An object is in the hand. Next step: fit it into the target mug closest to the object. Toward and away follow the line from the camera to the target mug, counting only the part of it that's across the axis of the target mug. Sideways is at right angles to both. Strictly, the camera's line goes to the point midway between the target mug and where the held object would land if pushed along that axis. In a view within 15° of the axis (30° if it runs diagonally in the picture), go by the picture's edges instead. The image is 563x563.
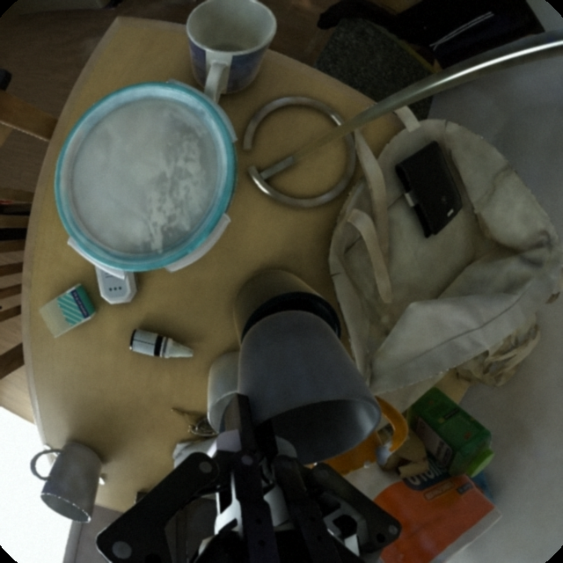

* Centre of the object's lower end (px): [287, 347]
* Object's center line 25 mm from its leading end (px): [293, 370]
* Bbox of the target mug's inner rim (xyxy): [246, 298, 337, 381]
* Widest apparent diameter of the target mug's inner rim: 95 px
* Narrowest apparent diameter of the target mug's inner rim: 79 px
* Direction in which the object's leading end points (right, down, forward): [-0.17, -0.48, 0.86]
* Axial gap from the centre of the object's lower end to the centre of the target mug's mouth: 20.3 mm
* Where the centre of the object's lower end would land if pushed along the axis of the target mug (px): [281, 336]
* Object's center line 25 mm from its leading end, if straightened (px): [296, 363]

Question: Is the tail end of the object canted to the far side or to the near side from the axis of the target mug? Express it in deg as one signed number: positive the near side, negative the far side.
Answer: -11

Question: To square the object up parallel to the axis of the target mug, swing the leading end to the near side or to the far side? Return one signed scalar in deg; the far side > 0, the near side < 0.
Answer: 11

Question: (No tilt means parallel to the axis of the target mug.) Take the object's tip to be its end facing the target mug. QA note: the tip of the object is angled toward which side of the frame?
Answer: Right

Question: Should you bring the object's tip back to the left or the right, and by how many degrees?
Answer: The left, 10°

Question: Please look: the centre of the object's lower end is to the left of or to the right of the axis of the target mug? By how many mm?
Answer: 6.8 mm left

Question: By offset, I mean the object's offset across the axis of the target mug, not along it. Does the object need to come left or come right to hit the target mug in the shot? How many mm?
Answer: Right, 6.8 mm

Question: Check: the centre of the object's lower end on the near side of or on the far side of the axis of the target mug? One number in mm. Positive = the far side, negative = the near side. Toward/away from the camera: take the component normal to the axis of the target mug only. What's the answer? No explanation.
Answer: -12.2

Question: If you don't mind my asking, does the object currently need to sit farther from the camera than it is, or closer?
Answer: farther
